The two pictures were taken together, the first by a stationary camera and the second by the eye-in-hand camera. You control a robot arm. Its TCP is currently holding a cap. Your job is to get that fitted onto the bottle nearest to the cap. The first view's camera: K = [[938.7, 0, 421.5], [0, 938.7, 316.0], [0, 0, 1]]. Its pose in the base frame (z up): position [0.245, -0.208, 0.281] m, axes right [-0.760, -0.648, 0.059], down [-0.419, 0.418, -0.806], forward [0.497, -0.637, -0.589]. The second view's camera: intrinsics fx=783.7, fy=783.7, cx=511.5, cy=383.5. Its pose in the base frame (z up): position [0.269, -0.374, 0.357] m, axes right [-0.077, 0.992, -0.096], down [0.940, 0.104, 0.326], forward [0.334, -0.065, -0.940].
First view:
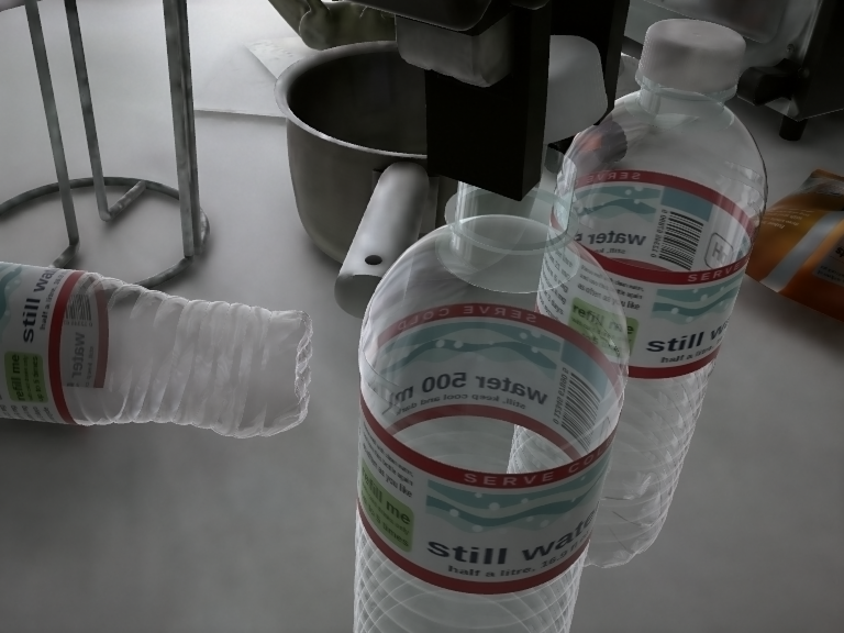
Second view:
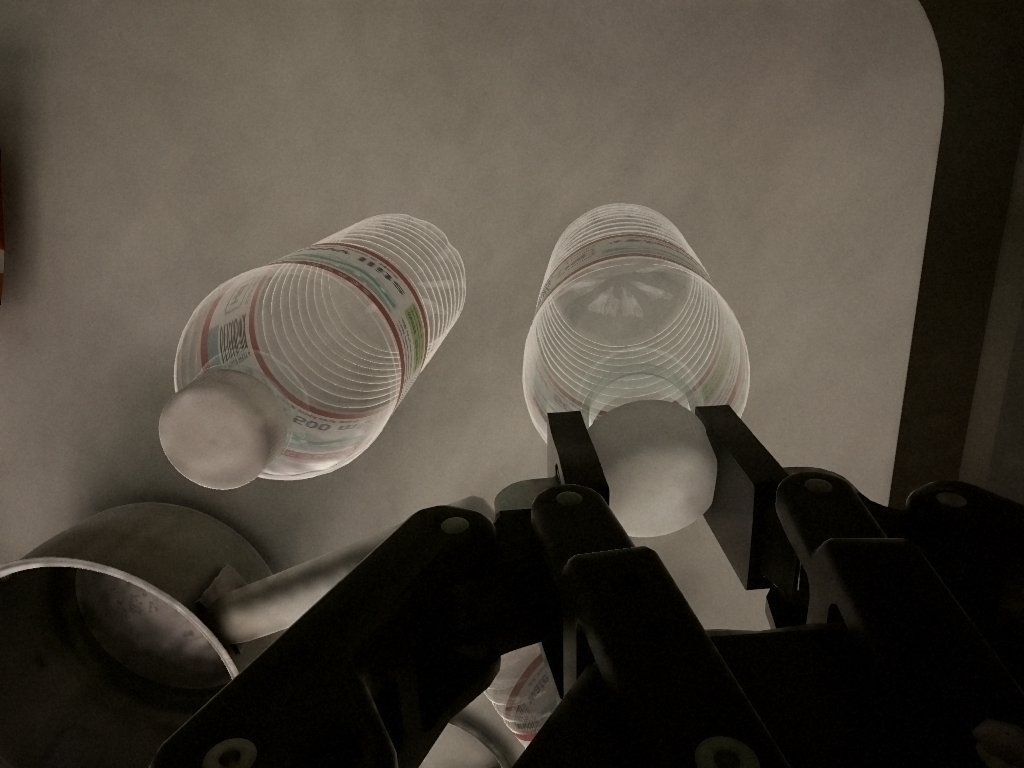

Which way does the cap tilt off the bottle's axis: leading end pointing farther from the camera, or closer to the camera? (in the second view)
Closer
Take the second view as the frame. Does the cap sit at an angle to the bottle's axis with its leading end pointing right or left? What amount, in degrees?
Left, 6°
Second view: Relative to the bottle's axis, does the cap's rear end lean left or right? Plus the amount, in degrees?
Right, 6°
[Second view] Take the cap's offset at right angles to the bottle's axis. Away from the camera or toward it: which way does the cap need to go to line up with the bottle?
away
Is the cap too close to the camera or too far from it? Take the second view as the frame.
Too close
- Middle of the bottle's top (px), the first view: [512, 213]
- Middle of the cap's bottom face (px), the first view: [536, 114]
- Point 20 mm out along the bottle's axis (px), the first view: [524, 125]
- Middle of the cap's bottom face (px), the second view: [642, 454]
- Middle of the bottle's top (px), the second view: [640, 422]
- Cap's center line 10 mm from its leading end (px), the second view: [652, 485]
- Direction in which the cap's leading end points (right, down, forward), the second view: [-0.06, -0.55, 0.83]
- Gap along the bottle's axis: 22.6 mm
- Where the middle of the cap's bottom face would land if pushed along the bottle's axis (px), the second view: [636, 414]
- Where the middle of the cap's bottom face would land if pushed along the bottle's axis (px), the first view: [522, 215]
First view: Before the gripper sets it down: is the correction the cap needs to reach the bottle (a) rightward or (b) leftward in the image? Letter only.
b
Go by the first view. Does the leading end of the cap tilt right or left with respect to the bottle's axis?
Right
